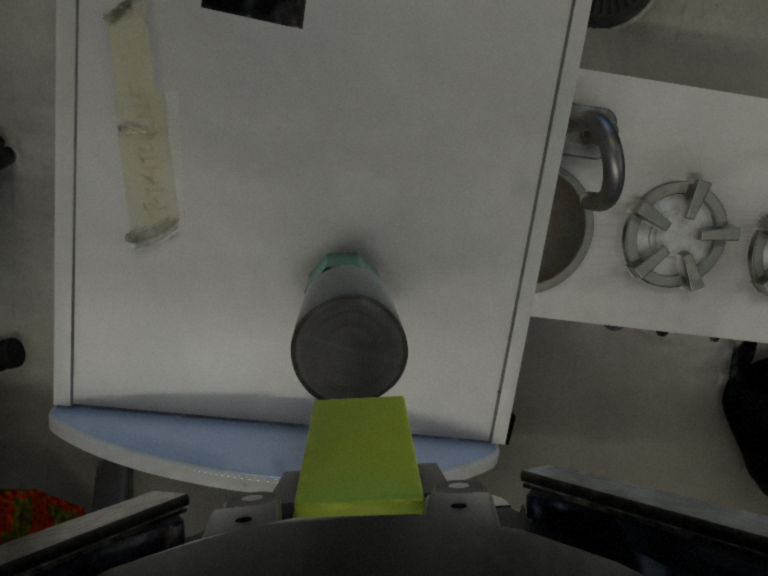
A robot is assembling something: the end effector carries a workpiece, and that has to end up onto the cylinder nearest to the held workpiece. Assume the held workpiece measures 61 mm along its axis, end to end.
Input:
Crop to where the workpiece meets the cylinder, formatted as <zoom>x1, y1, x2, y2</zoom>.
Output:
<zoom>240, 156, 660, 576</zoom>
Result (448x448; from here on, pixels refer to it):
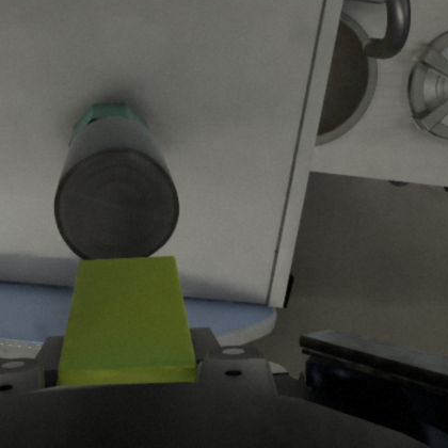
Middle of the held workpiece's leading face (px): [129, 302]
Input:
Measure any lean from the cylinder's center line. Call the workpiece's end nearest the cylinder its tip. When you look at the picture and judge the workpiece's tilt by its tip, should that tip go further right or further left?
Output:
The tip should go further left.
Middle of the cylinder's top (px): [116, 209]
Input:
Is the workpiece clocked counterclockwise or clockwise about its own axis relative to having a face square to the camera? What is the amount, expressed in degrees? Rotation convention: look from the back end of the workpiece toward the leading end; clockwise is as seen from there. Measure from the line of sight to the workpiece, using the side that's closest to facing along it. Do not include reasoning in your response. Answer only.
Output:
Counterclockwise, 2°
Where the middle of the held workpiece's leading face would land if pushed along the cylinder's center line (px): [126, 263]
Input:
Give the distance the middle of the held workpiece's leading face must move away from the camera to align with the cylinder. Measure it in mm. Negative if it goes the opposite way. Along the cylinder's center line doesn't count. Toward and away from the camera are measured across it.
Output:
-20.5
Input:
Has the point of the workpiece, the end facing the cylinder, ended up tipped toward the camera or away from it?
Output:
Away from it
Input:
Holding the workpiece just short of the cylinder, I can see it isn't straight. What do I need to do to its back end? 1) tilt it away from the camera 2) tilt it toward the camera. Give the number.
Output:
1
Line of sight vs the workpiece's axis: 26°
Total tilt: 3°
